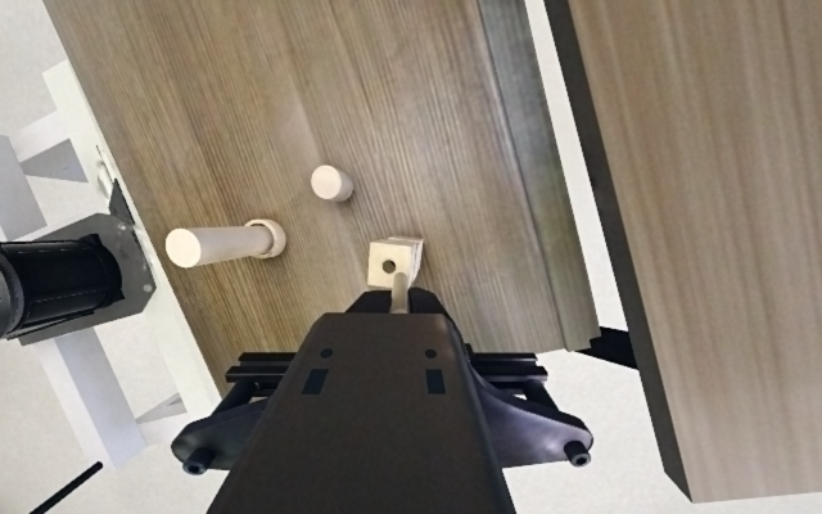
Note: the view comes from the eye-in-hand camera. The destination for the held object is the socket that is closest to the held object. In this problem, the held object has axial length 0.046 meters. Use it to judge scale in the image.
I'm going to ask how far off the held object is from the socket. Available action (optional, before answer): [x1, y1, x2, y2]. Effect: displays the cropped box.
[350, 220, 480, 350]
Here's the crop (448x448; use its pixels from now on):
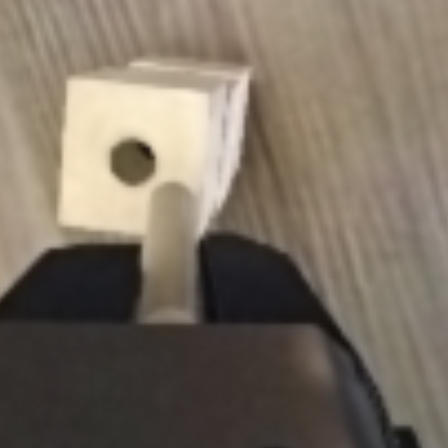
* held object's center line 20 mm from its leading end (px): [170, 249]
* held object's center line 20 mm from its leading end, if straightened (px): [151, 231]
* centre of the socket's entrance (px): [132, 162]
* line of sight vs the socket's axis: 16°
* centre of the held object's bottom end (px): [171, 202]

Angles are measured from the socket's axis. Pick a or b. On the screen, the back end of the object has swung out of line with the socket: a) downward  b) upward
a
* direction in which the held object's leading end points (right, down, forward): [-0.03, -0.29, 0.96]

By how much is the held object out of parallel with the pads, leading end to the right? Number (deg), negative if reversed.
0
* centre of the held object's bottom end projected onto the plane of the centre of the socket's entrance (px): [181, 187]

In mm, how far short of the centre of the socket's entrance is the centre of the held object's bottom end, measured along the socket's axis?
Unclear from this far: probably 8 to 26 mm. A closer look would settle it.

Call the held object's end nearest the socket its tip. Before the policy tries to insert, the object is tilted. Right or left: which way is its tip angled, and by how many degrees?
Left, 9 degrees

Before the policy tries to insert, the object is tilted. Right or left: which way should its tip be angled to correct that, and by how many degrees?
Right, 9 degrees

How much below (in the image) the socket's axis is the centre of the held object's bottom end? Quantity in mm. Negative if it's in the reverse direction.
5

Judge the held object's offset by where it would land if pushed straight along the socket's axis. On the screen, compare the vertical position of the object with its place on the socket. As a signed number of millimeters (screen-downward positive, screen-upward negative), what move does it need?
-5 mm
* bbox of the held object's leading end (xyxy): [148, 180, 195, 223]
